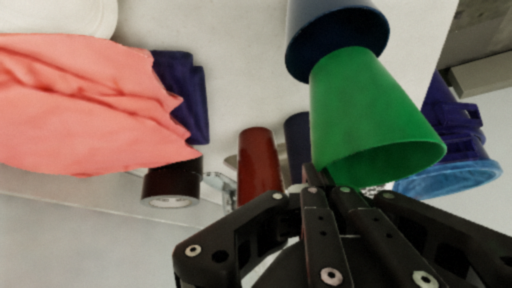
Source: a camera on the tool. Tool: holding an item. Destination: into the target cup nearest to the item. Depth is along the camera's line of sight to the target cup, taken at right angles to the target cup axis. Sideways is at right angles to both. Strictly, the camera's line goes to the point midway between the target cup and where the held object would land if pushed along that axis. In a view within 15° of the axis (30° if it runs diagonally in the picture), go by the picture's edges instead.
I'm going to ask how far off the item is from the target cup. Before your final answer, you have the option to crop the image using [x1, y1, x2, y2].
[200, 0, 450, 250]
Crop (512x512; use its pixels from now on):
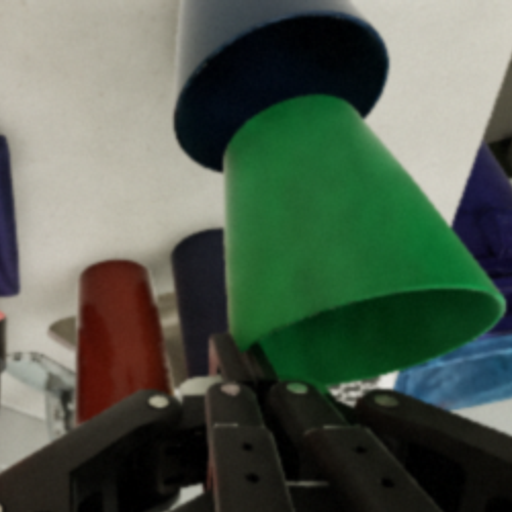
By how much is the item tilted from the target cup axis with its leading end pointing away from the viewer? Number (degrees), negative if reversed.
0
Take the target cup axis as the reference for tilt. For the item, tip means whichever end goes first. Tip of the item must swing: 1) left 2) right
2
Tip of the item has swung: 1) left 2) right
1
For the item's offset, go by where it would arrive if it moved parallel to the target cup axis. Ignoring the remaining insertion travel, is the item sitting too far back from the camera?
Yes.
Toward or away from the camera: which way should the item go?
Toward the camera
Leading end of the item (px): (288, 148)
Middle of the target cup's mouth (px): (276, 108)
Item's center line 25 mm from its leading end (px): (306, 199)
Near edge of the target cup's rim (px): (253, 29)
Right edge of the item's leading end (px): (359, 120)
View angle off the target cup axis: 48°
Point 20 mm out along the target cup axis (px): (288, 147)
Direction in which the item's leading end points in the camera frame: [-0.10, -0.88, 0.47]
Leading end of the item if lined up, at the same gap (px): (284, 135)
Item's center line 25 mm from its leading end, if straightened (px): (304, 200)
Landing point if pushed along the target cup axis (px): (280, 121)
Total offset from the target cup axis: 7.8 mm
